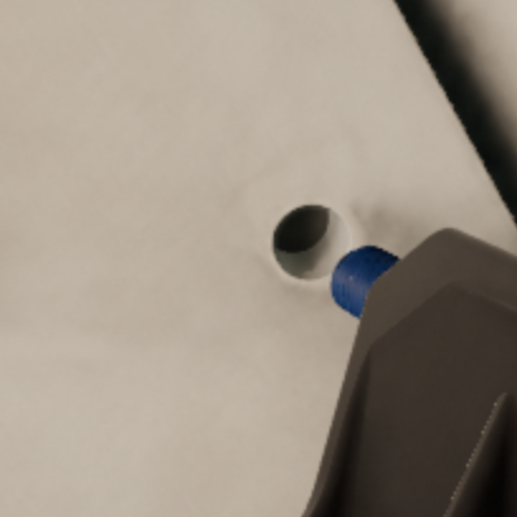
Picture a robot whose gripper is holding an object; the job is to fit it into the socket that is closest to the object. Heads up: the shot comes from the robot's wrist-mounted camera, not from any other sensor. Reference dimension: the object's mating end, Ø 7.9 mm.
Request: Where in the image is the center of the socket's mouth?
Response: [311, 242]
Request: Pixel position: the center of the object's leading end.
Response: [363, 279]
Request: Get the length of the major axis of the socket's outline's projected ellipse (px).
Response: 77
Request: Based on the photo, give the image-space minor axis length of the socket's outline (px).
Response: 73
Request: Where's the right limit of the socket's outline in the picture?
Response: [349, 240]
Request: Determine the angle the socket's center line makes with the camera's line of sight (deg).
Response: 16
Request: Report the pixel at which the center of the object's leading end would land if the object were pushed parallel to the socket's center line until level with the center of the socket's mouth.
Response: [341, 251]
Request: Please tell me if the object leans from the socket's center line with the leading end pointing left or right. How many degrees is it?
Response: Unclear from this view: probably between 29 deg left and 2 deg right. I'd look again from closer, or from another side.
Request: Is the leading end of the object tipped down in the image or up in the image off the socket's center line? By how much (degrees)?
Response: Can't tell exactly from this view: probably between 9 deg up and 22 deg down. A closer look or another angle would help.
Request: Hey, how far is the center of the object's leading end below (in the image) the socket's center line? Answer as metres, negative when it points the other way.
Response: +0.0012
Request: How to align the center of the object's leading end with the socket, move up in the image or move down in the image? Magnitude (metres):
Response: 0.0012 m up
